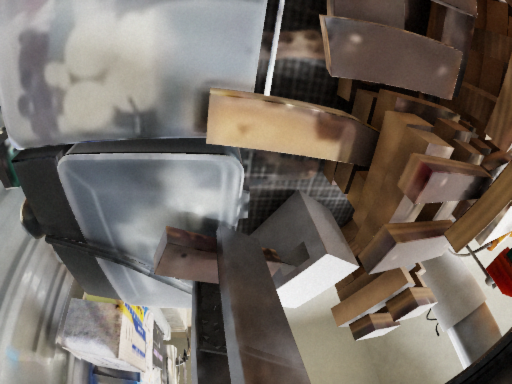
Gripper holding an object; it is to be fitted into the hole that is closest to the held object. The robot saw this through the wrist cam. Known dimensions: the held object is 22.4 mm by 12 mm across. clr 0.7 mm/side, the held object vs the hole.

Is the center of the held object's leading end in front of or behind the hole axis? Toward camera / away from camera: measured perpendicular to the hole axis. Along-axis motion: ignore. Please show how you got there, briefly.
Leading end at [269, 268], hole at [293, 259]
Gap along the axis ≈ 13.7 mm
Pushed straight in, it lands at [284, 273]
Its miss has a component of 4.0 px away from the viewer
Scale that way ≈ 1.08 px/mm
Offset = 4.0 / 1.08 = 3.7 mm
So: Behind
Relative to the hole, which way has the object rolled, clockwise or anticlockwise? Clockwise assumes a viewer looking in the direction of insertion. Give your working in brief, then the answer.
Across its leading end, its midline runs from [259, 280] to [279, 256]
Matched to the hole, that would run from [258, 277] to [280, 259]
So it's rolled about 11° anticlockwise
So: Anticlockwise
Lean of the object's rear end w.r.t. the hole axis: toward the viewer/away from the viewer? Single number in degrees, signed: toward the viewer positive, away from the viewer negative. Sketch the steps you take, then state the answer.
Leading end at [269, 268]
50 mm back along its center line: [192, 257]
If it were straight, that would be at [195, 244]
The difference has a component of 0.8 px toward the viewer
At about 0.73 px/mm, that's 0.8 / 0.73 = 1.1 mm
Its rear end leans asin(1.1 / 50) = 1° that way, so its leading end points away from the viewer
So: 1
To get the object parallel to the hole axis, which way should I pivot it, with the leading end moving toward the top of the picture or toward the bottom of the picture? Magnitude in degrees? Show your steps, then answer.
Leading end at [269, 268]
50 mm back along its center line: [192, 257]
If it were straight, that would be at [195, 244]
The difference has a component of 13.2 px toward the bottom of the picture
At about 1.97 px/mm, that's 13.2 / 1.97 = 6.7 mm
Its rear end leans asin(6.7 / 50) = 8° that way, so its leading end points toward the top of the picture
So: 8 degrees down
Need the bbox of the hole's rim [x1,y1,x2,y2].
[278, 240, 310, 277]
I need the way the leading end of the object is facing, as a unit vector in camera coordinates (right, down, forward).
[0.79, 0.29, 0.54]
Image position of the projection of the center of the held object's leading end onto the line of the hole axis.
[278, 254]
